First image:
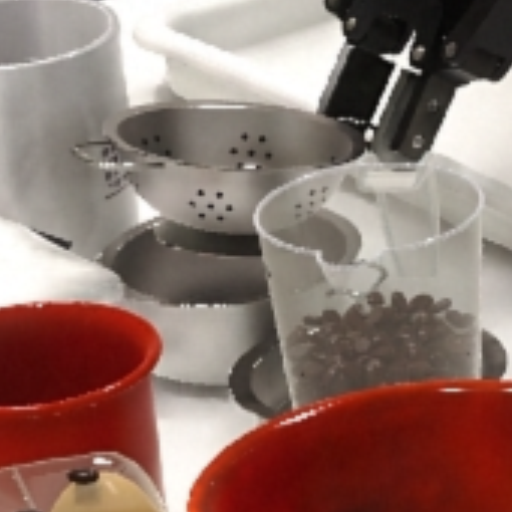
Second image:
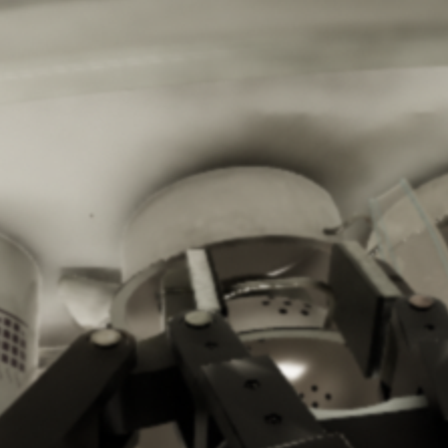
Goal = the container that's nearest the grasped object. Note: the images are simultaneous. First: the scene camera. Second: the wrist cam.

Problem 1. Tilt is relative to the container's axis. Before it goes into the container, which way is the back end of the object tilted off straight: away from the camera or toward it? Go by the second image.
The back end is tilted 11° toward the camera.
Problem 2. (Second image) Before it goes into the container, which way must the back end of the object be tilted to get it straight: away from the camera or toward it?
The back end must be tilted 11° away from the camera.
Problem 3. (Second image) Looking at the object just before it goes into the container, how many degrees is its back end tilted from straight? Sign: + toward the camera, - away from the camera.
+11°
